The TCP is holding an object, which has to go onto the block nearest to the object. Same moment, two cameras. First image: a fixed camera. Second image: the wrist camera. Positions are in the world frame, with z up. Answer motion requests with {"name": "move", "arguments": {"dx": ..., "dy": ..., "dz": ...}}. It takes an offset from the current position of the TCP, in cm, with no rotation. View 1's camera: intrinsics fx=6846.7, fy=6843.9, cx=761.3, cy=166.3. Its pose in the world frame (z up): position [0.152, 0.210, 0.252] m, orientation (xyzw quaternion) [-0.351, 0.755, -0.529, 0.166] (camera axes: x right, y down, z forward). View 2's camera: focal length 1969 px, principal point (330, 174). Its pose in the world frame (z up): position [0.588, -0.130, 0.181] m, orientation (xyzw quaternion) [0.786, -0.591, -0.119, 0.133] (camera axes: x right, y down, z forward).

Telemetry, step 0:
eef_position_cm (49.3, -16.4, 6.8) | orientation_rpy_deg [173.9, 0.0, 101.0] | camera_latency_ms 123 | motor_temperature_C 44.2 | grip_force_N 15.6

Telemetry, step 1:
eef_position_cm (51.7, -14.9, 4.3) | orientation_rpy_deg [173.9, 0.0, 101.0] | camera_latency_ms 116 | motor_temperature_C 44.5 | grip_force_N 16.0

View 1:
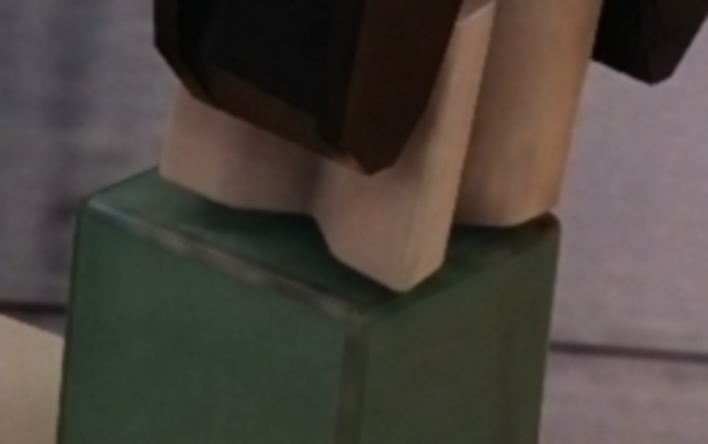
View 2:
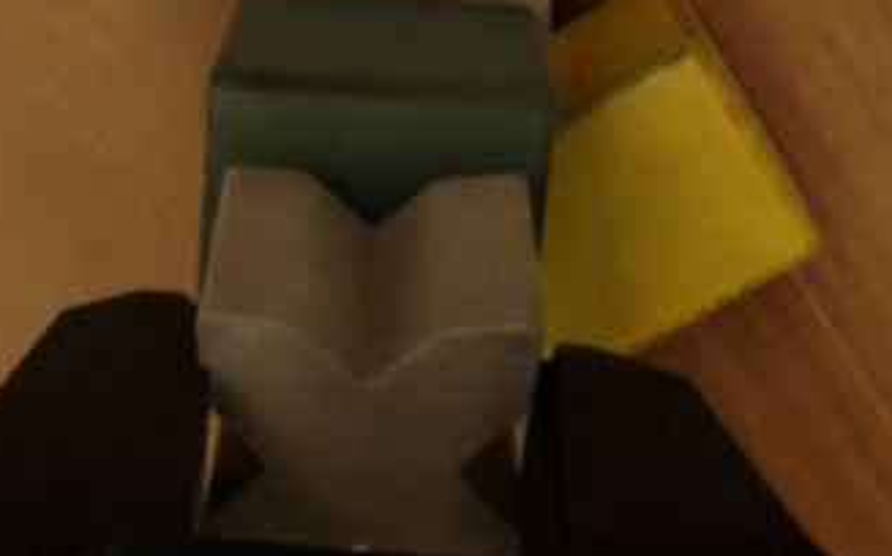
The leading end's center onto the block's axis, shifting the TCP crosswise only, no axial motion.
{"name": "move", "arguments": {"dx": 0.3, "dy": 0.1, "dz": 0.0}}
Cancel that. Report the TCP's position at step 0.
(49.3, -16.4, 6.8)
